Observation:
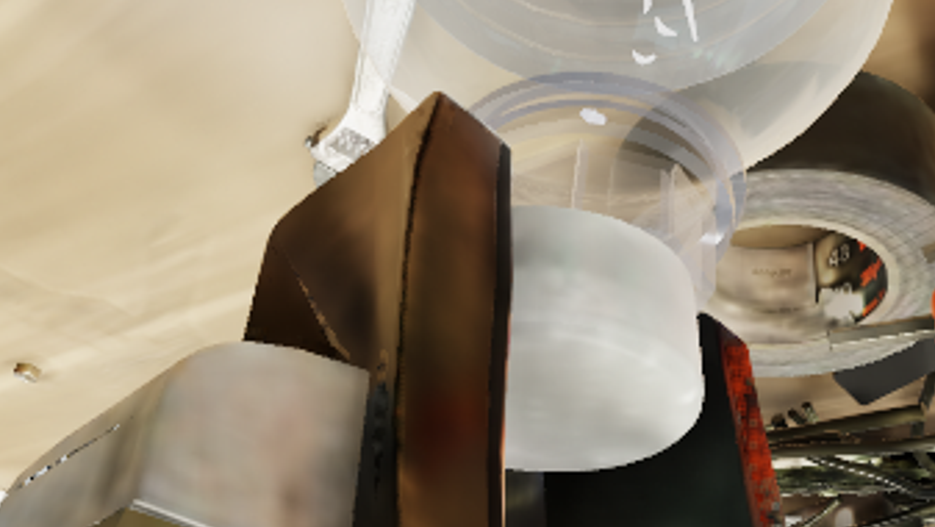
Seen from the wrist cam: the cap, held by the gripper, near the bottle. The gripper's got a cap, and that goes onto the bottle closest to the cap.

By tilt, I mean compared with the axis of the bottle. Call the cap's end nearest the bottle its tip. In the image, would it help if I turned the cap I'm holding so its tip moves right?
Yes
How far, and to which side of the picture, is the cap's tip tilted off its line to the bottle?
3° to the left
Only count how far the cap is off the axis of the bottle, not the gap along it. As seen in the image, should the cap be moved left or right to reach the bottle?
Right
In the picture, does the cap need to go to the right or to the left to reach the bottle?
It needs to go to the right.
